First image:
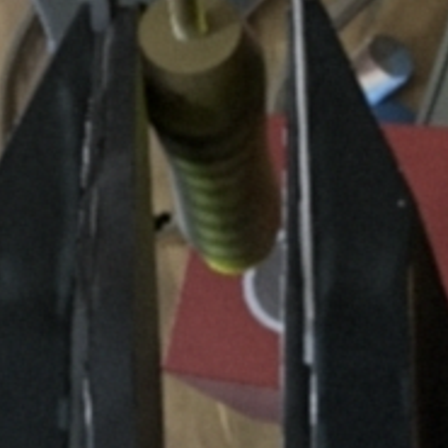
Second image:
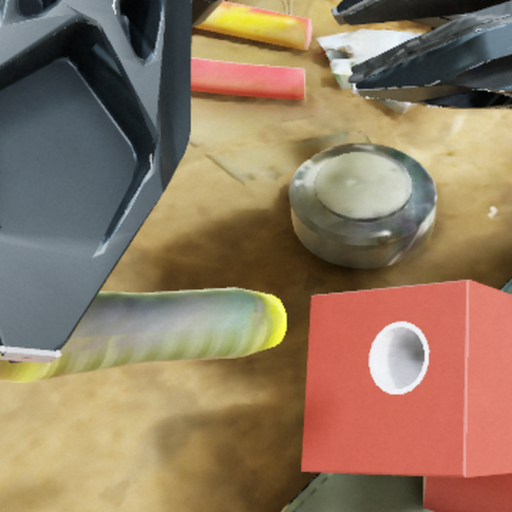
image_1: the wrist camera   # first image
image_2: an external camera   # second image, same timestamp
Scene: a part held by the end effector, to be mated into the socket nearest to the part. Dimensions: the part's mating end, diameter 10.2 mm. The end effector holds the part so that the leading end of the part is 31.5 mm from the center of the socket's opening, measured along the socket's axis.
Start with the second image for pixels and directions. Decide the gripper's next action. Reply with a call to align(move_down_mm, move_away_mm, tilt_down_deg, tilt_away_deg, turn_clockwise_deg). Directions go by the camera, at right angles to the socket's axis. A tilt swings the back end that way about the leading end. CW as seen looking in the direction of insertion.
align(2.6, -1.9, -11, -6, 0)
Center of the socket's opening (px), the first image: (299, 279)
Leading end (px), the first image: (237, 237)
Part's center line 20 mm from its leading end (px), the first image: (217, 148)
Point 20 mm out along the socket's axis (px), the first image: (258, 238)
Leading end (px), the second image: (269, 320)
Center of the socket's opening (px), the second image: (398, 357)
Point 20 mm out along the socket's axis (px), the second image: (326, 346)
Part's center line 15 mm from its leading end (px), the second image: (177, 326)
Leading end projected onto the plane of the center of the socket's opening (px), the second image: (393, 342)
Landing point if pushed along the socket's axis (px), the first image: (306, 303)

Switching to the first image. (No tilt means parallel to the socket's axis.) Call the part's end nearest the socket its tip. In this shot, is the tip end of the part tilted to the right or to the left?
It's tilted to the left.
